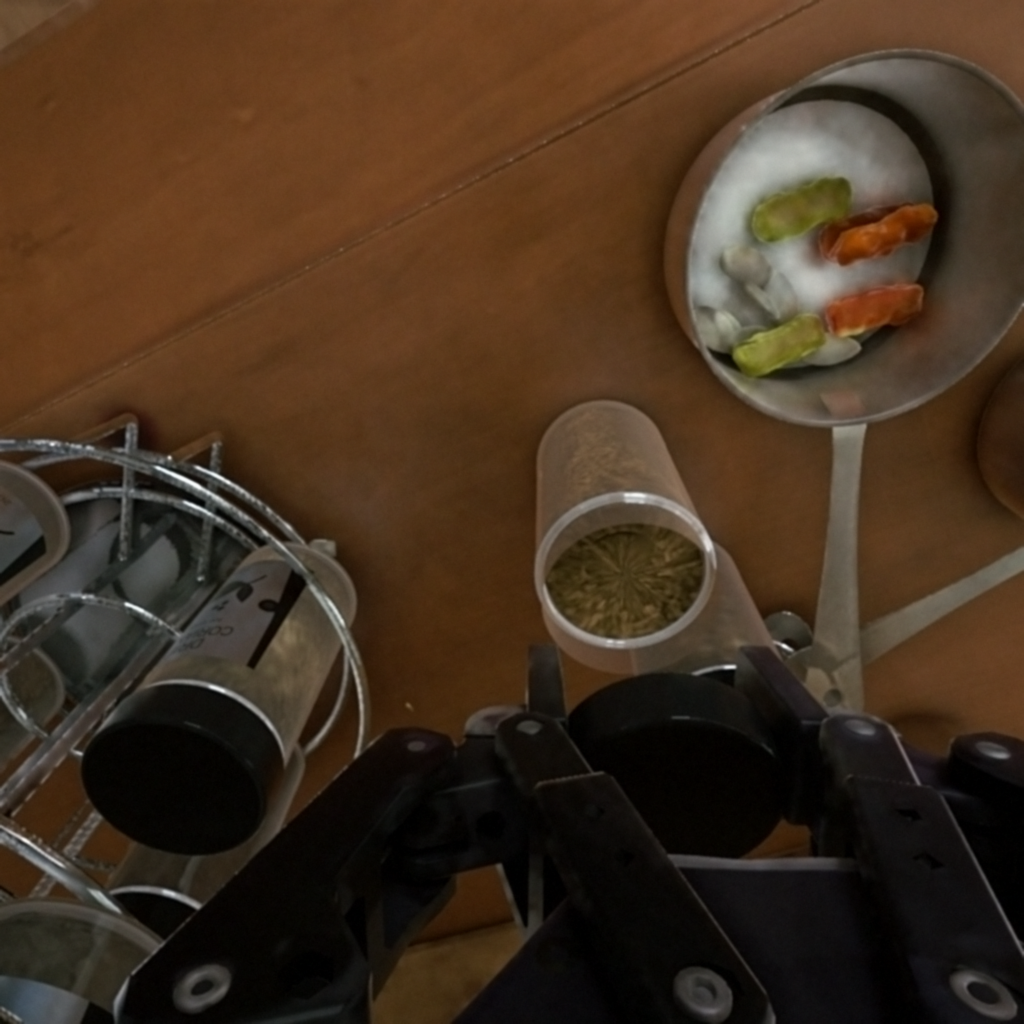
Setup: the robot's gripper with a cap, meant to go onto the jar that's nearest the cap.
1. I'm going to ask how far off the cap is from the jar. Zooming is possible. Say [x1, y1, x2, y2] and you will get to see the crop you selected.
[280, 300, 870, 890]
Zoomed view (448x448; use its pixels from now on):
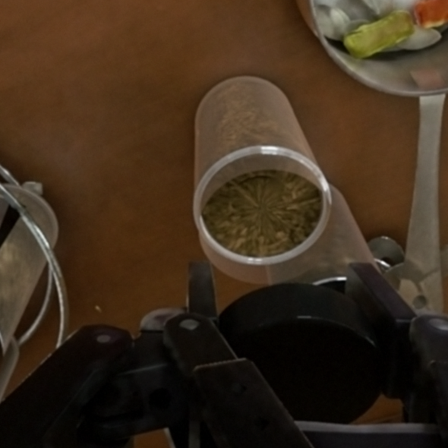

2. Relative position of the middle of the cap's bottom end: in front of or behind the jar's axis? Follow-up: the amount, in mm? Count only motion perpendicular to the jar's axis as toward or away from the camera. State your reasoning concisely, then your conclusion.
Leading end at (289, 344), jar at (262, 211)
Gap along the axis ≈ 33.3 mm
Pushed straight on, it lands at (273, 269)
Its miss has a component of 60.0 px away from the viewer
Scale that way ≈ 2.59 px/mm
Offset = 60.0 / 2.59 = 23.2 mm
Answer: Behind, 23.2 mm

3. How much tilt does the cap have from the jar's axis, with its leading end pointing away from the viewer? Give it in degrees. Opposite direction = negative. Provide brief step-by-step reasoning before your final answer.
If it were straight, the cap would be seen about 45° from end-on
It's seen about 48° from end-on
Its back end leans 48 - 45 = 3° away from the viewer, so its leading end points toward the viewer
Answer: -3

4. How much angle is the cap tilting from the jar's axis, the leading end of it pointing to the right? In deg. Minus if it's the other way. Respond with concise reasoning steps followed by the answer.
Leading end at (289, 344)
10 mm back along its center line: (295, 375)
If it were straight, that would be at (295, 373)
The difference has a component of 0.6 px to the left
At about 3.93 px/mm, that's 0.6 / 3.93 = 0.2 mm
Its back end leans asin(0.2 / 10) = 1° that way, so its leading end points to the right
Answer: +1
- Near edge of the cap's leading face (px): (276, 283)
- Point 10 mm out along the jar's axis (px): (265, 228)
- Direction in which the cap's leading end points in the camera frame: [0.04, -0.47, 0.88]
